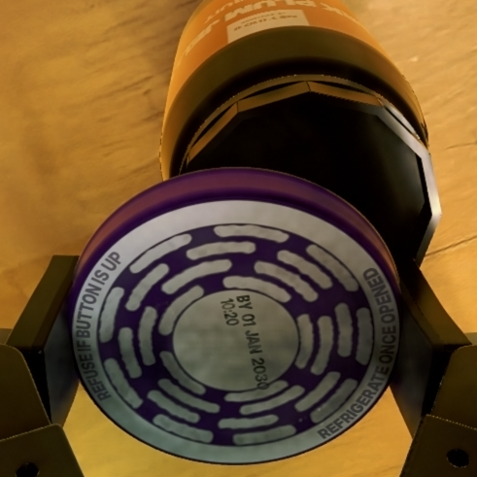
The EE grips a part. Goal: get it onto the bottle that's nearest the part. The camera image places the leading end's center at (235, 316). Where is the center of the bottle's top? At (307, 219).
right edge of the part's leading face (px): (400, 296)
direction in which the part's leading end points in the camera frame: [0.00, -0.45, 0.89]
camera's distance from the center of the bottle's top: 15.6 cm
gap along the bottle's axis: 0.0215 m
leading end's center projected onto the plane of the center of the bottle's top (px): (233, 260)
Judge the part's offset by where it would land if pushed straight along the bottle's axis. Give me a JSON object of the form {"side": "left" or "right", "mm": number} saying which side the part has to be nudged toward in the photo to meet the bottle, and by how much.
{"side": "right", "mm": 17.9}
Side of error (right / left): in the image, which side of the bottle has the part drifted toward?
Left
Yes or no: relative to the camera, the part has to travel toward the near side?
Yes
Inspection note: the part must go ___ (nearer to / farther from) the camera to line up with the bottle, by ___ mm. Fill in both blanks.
Nearer to, 8.3 mm
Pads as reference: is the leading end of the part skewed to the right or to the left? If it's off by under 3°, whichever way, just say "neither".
neither
